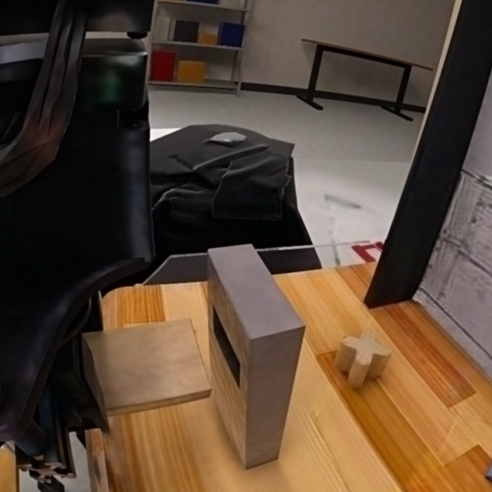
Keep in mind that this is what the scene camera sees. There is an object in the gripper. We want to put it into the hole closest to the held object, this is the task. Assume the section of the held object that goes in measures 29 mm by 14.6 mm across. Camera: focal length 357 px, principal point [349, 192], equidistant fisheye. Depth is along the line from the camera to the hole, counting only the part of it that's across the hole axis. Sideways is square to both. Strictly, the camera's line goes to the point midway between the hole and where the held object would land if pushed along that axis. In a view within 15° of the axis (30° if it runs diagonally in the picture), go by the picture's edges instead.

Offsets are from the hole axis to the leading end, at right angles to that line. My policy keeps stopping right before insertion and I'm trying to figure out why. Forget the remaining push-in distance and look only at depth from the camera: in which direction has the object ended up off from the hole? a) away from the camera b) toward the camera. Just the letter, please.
a

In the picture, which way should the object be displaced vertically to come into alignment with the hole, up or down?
Up
